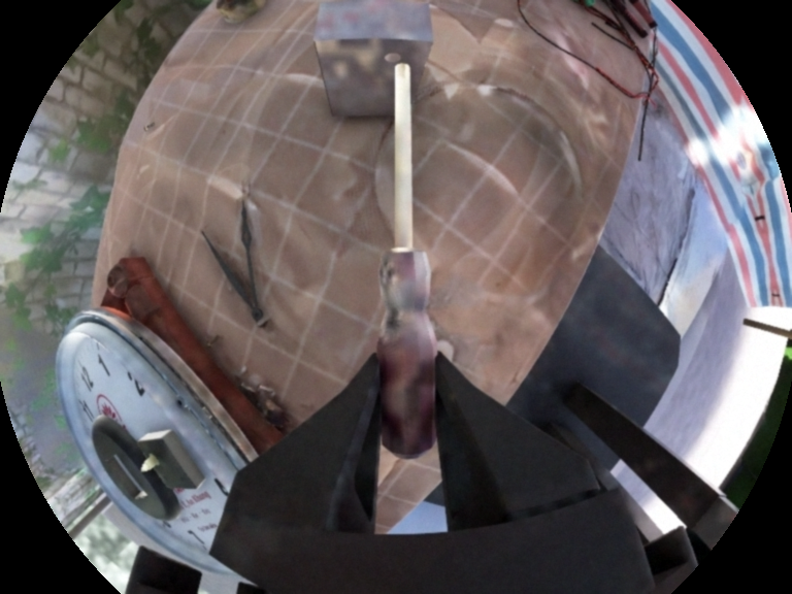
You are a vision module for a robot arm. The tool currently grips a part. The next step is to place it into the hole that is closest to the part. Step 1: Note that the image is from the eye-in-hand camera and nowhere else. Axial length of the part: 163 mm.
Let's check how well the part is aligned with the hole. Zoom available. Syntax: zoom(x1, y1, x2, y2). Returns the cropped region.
zoom(330, 10, 440, 120)
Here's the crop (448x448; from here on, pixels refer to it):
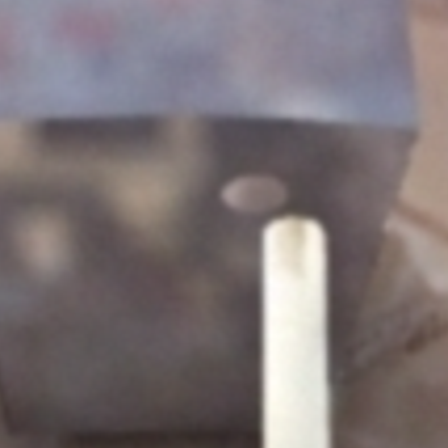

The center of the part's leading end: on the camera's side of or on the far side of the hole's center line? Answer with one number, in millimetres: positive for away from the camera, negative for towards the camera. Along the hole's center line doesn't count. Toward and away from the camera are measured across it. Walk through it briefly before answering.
Leading end at (293, 234), hole at (255, 194)
Gap along the axis ≈ 9.7 mm
Pushed straight in, it lands at (291, 172)
Its miss has a component of 20.9 px towards the camera
Scale that way ≈ 5.39 px/mm
Offset = 20.9 / 5.39 = 3.9 mm
Answer: -3.9

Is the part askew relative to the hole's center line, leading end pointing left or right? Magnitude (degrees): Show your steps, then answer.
Leading end at (293, 234)
20 mm back along its center line: (302, 377)
If it were straight, that would be at (298, 381)
The difference has a component of 3.3 px right
At about 10.15 px/mm, that's 3.3 / 10.15 = 0.3 mm
Its tail end leans asin(0.3 / 20) = 1° that way, so its leading end points left
Answer: 1° left

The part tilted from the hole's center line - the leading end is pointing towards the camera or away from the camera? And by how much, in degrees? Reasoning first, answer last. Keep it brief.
If it were straight, the part would be seen about 51° from end-on
It's seen about 49° from end-on
Its tail end leans 51 - 49 = 2° towards the camera, so its leading end points away from the camera
Answer: 2° away

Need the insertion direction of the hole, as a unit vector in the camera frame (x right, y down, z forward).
[-0.02, -0.99, -0.14]

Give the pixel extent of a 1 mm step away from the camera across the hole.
5.3
